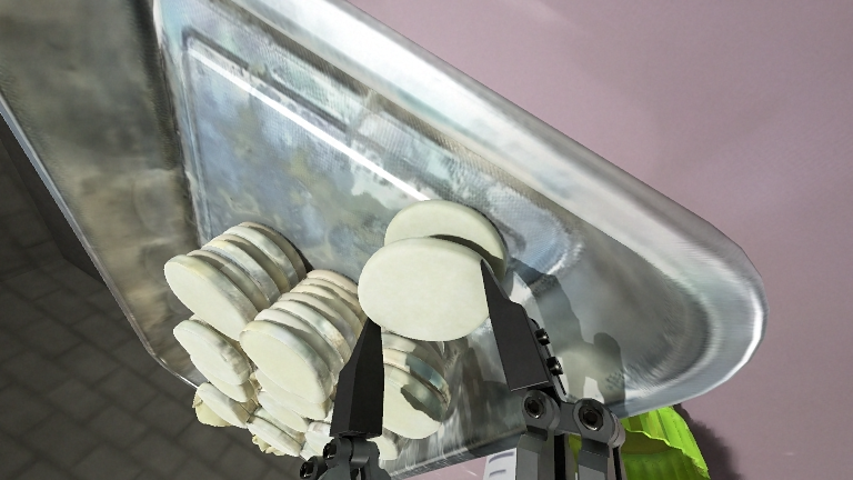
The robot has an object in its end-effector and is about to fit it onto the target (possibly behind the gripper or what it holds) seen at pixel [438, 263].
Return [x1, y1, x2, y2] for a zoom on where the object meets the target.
[290, 130, 560, 400]
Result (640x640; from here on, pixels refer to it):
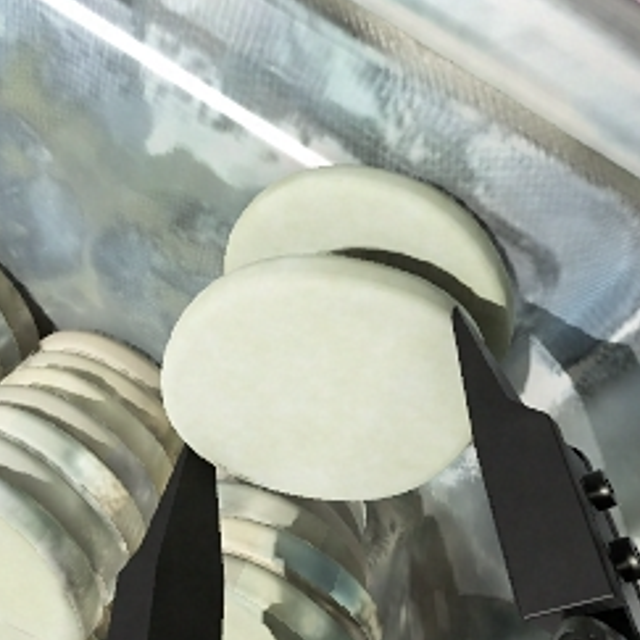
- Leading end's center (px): [325, 378]
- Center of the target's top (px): [352, 315]
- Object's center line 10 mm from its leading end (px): [322, 409]
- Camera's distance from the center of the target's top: 15.1 cm
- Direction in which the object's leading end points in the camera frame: [0.06, -0.55, 0.83]
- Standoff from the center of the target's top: 14.8 mm
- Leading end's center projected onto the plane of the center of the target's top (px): [344, 340]
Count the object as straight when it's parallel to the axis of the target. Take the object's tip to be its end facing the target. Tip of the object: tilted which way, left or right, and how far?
15.4° to the left
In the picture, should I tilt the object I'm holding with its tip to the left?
No
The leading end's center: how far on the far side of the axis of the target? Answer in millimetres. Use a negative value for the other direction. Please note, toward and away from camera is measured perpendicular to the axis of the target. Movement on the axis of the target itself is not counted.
+8.8
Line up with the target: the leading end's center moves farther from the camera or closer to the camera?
Closer
